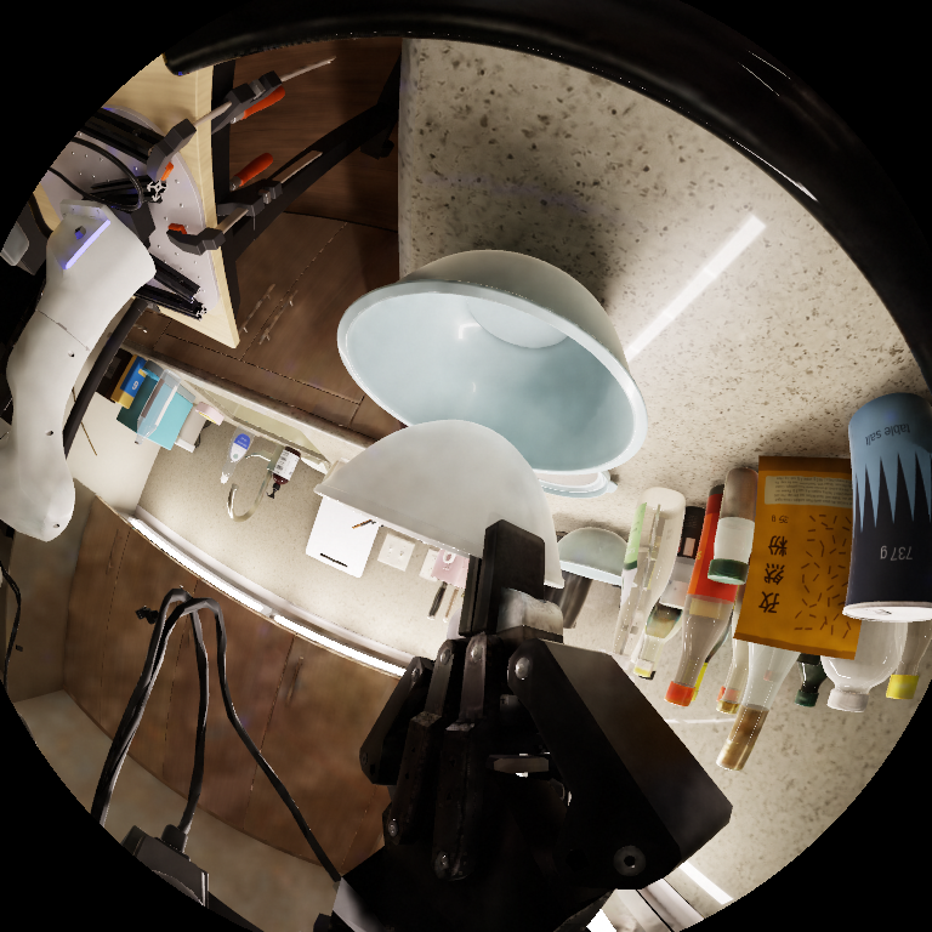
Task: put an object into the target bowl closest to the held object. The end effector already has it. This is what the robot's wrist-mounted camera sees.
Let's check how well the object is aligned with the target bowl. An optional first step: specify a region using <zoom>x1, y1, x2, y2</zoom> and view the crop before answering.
<zoom>230, 110, 790, 670</zoom>
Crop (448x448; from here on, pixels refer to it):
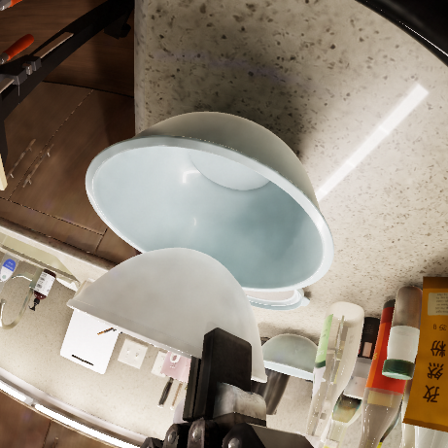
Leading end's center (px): (198, 260)
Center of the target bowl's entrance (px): (202, 235)
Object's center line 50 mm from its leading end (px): (170, 331)
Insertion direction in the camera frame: [0.34, -0.90, 0.27]
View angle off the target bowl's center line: 64 deg
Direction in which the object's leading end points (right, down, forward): [0.35, -0.90, 0.26]
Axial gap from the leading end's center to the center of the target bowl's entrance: 22.2 mm
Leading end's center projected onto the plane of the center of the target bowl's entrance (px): (209, 232)
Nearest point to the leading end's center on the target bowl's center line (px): (192, 262)

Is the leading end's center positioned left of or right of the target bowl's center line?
Right

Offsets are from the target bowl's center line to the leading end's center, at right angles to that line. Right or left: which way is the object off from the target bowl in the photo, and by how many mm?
Right, 3.5 mm

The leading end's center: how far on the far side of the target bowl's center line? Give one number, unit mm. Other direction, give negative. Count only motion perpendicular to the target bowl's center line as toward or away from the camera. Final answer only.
-9.0

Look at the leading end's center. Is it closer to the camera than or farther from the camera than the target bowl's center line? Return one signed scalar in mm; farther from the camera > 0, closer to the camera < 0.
-9.0

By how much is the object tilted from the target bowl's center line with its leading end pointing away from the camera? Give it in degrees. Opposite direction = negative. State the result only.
-1

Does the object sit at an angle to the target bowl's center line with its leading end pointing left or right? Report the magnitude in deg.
0 deg
